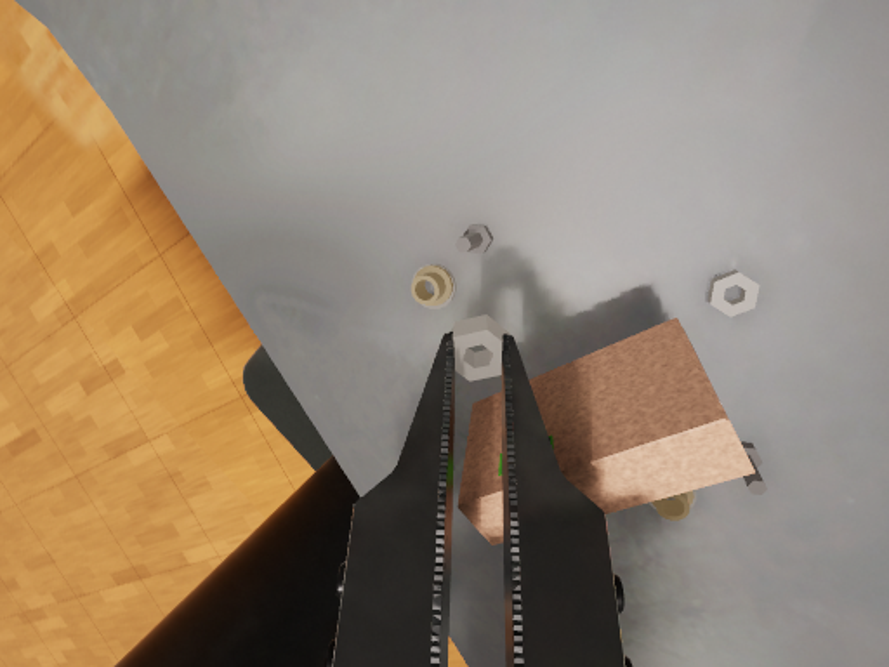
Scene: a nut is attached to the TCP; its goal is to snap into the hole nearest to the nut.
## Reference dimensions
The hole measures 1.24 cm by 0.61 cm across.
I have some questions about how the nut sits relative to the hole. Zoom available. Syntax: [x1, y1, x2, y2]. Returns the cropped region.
[350, 270, 640, 560]
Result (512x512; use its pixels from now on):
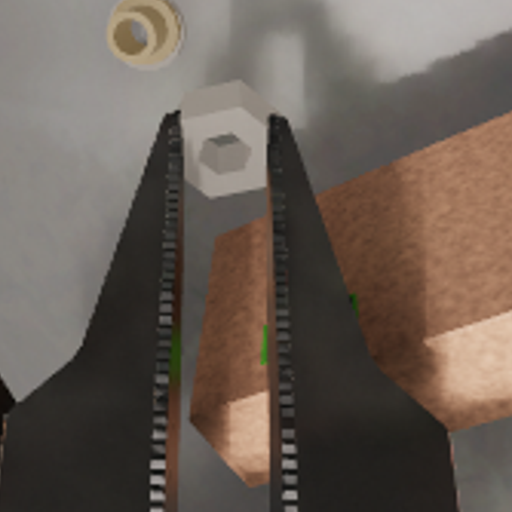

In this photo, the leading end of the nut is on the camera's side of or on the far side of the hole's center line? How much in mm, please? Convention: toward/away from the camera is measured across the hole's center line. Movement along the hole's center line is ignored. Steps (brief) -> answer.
Leading end at x=266, y=172, hole at x=308, y=328
Gap along the axis ≈ 23.3 mm
Pushed straight in, it lands at x=364, y=307
Its miss has a component of 16.1 px towards the camera
Scale that way ≈ 5.33 px/mm
Offset = 16.1 / 5.33 = 3.0 mm
Final answer: Camera's side, 3.0 mm

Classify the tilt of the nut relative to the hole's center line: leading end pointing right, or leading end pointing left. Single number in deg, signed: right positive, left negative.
14

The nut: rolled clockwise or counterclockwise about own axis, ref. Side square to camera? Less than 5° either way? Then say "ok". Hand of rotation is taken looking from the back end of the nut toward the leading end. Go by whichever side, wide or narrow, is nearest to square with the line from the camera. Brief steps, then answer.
Across its leading end, its midline runs from x=249, y=184 to x=283, y=159
Square to the camera, that would run from x=252, y=190 to x=280, y=153
So it's rolled about 29° clockwise
Final answer: Clockwise

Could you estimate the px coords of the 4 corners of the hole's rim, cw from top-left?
x=267, y=326, x=352, y=295, x=353, y=331, x=265, y=361
